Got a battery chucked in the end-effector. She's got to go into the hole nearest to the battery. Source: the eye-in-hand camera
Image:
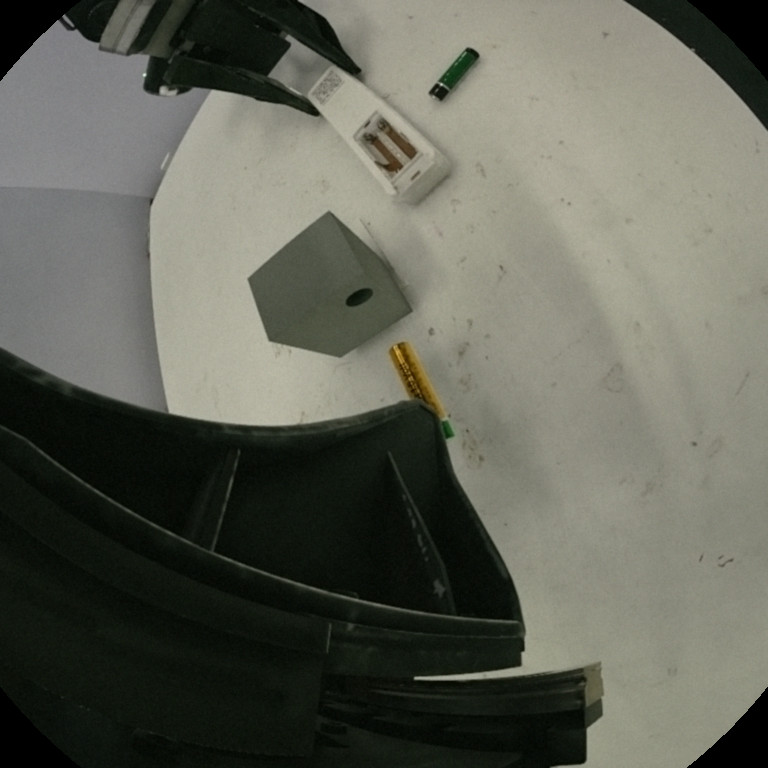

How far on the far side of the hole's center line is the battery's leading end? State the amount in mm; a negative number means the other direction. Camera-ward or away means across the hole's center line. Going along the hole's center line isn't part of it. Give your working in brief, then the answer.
Leading end at (398, 348), hole at (359, 297)
Gap along the axis ≈ 27.6 mm
Pushed straight in, it lands at (370, 295)
Its miss has a component of 3.4 px away from the camera
Scale that way ≈ 1.05 px/mm
Offset = 3.4 / 1.05 = 3.2 mm
Answer: +3.2
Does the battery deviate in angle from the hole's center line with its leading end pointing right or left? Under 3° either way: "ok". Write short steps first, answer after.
Leading end at (398, 348)
20 mm back along its center line: (419, 390)
If it were straight, that would be at (421, 391)
The difference has a component of 1.4 px left
At about 2.54 px/mm, that's 1.4 / 2.54 = 0.6 mm
Its rear end leans asin(0.6 / 20) = 2° that way, so its leading end points right
Answer: ok
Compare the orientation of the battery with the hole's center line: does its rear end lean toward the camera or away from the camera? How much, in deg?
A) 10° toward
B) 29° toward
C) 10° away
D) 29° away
A
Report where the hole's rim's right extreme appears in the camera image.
(372, 290)
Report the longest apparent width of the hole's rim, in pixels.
30
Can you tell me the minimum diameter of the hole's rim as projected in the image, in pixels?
14
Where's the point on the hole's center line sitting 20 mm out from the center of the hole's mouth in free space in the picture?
(379, 336)
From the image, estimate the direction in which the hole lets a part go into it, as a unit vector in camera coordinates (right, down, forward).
[-0.43, -0.87, 0.22]
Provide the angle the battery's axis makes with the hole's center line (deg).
10
